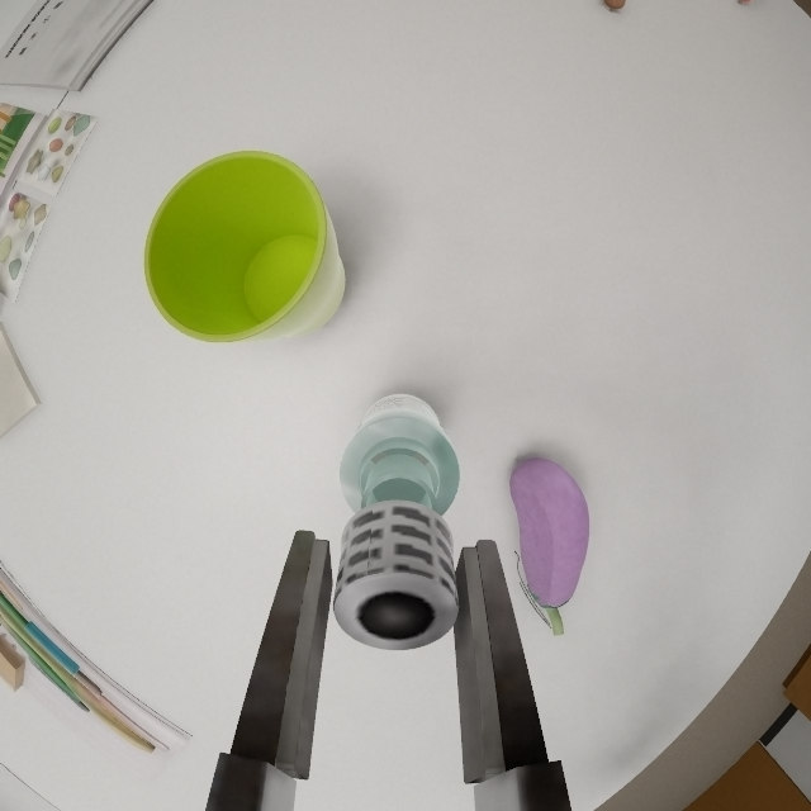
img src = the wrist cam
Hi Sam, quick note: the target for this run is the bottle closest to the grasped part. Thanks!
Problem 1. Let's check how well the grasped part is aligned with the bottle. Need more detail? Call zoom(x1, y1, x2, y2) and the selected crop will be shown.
zoom(280, 450, 500, 670)
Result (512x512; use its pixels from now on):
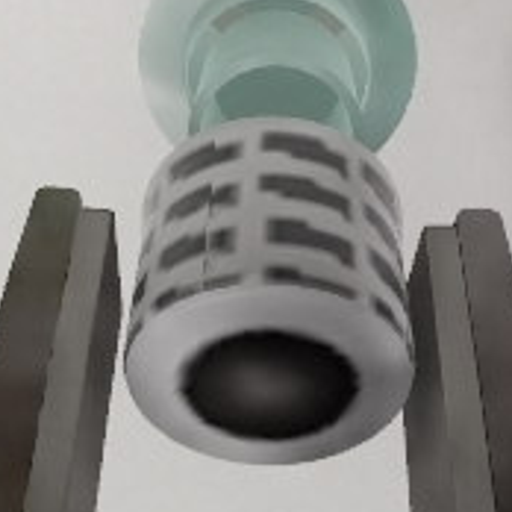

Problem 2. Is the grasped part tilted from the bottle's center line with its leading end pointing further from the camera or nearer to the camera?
nearer

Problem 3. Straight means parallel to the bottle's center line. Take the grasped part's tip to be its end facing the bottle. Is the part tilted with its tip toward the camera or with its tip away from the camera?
It's tilted 14° with its tip toward the camera.

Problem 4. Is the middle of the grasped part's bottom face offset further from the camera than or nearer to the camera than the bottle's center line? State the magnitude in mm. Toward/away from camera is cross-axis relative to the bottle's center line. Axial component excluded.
6.2 mm further

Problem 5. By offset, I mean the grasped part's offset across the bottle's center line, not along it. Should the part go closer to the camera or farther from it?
Closer
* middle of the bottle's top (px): (275, 138)
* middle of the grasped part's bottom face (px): (271, 223)
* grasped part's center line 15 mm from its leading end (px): (269, 323)
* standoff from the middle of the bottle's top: 9.5 mm
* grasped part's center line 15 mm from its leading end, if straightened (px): (270, 293)
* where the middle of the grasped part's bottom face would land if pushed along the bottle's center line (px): (272, 187)
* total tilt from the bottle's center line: 14 degrees
